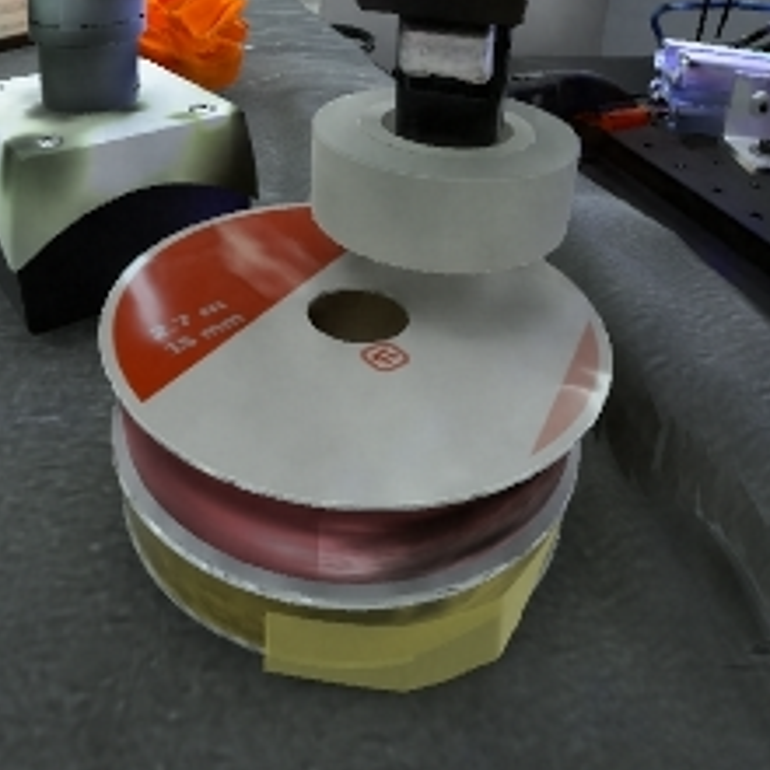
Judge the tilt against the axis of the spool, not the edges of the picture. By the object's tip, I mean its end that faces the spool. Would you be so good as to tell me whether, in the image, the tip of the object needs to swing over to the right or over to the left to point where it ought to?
It needs to swing 2° over to the left.
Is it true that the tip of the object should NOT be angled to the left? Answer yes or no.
no
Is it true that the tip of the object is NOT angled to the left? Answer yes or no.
yes
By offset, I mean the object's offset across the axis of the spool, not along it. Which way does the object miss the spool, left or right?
right
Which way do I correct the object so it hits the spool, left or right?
left
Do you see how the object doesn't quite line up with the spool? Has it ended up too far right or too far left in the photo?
It's ended up too far right.
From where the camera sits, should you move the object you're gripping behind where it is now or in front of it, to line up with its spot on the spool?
In front
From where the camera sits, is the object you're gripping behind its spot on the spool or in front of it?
Behind
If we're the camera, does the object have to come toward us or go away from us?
toward us
